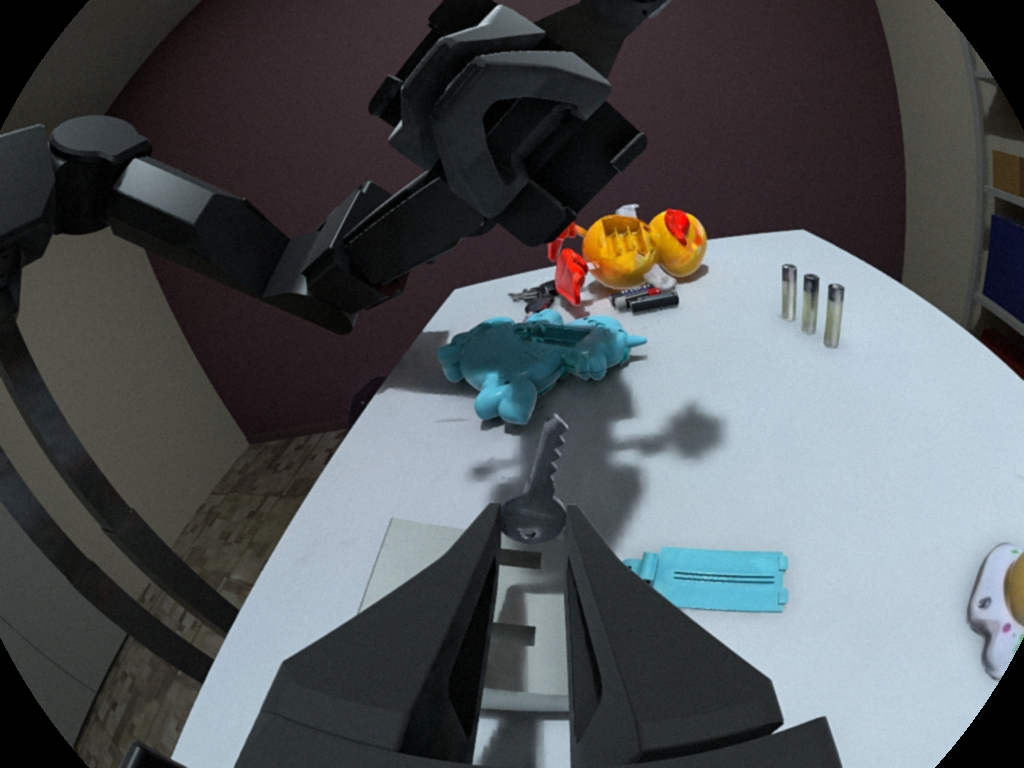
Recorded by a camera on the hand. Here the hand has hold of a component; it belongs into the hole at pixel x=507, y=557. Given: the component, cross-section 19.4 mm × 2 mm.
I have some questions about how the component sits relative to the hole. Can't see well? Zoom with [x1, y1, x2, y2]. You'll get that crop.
[320, 400, 660, 740]
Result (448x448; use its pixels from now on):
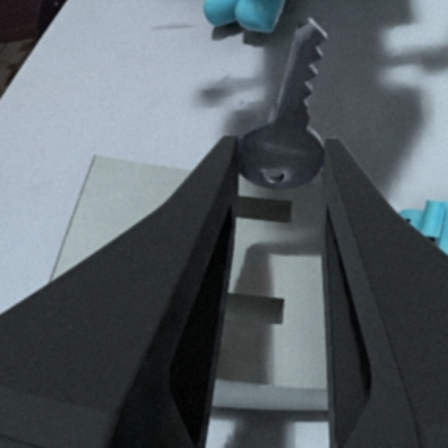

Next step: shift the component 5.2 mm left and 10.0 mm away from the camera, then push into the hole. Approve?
Not yet. Tilt the component's rear end 5.7 degrees left and 14.0 degrees towards the camera, pivoting on its leading end. Turn it 2.0 degrees clockwise, as seen from its rear end. Then make that move, and push it straight in.

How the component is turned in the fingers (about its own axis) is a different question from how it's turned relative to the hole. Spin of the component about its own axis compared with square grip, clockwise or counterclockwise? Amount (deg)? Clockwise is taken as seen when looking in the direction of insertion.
counterclockwise, 1.1 degrees

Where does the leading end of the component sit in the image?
[270, 186]

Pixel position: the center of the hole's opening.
[247, 207]

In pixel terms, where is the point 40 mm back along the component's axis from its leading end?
[309, 31]

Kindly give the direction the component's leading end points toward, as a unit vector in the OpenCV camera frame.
[-0.16, 0.91, 0.37]

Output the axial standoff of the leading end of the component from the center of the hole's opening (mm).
29.1 mm

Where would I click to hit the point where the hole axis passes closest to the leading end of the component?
[251, 148]

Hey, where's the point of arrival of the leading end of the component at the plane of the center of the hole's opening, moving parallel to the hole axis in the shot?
[263, 240]
